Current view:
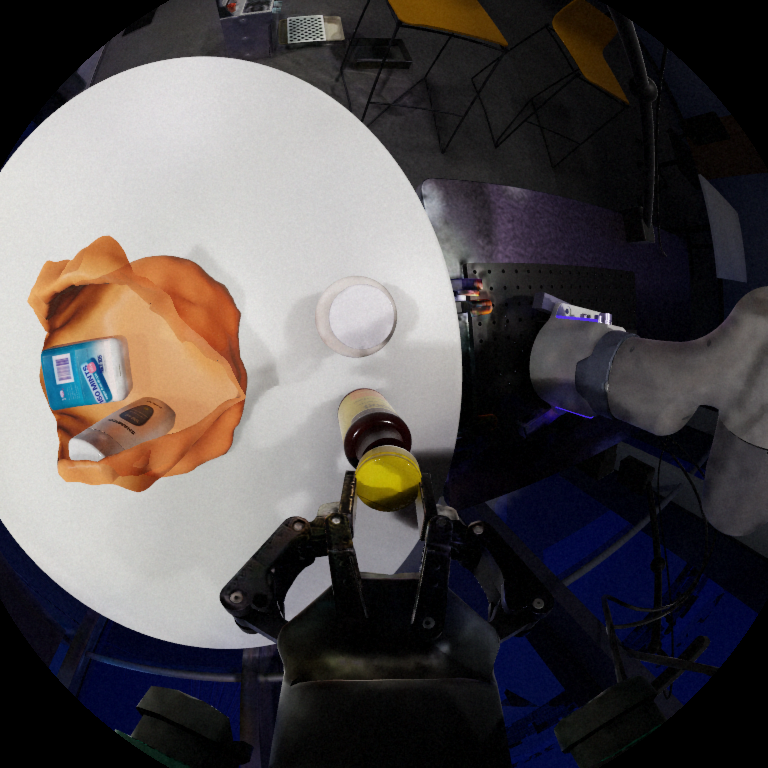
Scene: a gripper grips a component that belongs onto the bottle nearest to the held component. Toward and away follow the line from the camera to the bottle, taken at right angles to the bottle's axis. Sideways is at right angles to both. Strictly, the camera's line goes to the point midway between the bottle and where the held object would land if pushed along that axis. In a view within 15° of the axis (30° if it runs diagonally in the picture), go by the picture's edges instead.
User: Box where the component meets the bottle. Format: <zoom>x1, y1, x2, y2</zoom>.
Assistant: <zoom>350, 390, 460, 500</zoom>
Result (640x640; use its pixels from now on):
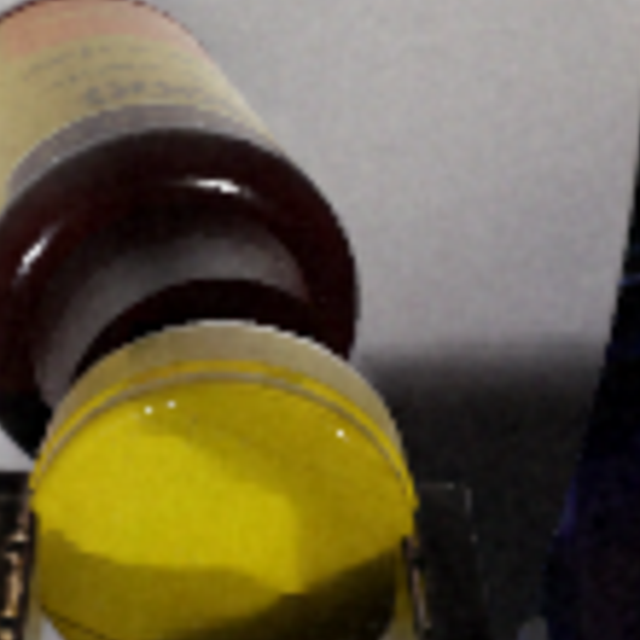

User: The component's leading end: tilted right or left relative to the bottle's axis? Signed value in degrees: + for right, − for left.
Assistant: 13

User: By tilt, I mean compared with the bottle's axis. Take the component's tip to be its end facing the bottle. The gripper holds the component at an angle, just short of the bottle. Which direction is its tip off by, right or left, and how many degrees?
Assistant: Right, 13 degrees

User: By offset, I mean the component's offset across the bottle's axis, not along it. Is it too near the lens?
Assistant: No

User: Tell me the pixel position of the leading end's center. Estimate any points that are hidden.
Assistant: (222, 487)

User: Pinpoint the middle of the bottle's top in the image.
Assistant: (209, 412)

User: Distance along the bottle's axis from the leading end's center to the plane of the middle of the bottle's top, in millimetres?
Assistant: 7.5 mm

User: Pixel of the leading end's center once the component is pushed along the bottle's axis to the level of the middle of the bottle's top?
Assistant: (207, 455)
